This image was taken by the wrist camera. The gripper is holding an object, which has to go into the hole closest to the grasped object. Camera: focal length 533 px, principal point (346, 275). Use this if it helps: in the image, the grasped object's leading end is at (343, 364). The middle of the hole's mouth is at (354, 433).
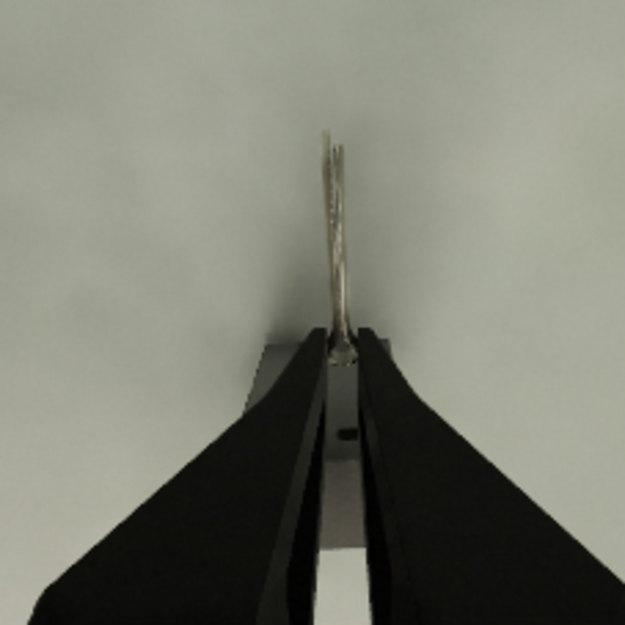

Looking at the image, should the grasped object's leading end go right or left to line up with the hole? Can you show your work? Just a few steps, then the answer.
Leading end at (343, 364), hole at (354, 433)
Gap along the axis ≈ 19.4 mm
Pushed straight in, it lands at (347, 438)
Its miss has a component of 7.5 px left
Scale that way ≈ 4.25 px/mm
Offset = 7.5 / 4.25 = 1.8 mm
Final answer: right

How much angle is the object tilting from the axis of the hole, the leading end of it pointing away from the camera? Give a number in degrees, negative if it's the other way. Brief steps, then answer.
If it were straight, the object would be seen about 63° from end-on
It's seen about 48° from end-on
Its rear end leans 63 - 48 = 15° closer to the camera, so its leading end points farther from the camera
Final answer: 15
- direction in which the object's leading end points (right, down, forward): [0.03, 0.85, 0.53]
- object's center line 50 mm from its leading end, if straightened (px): (328, 132)
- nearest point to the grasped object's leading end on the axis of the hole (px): (350, 360)
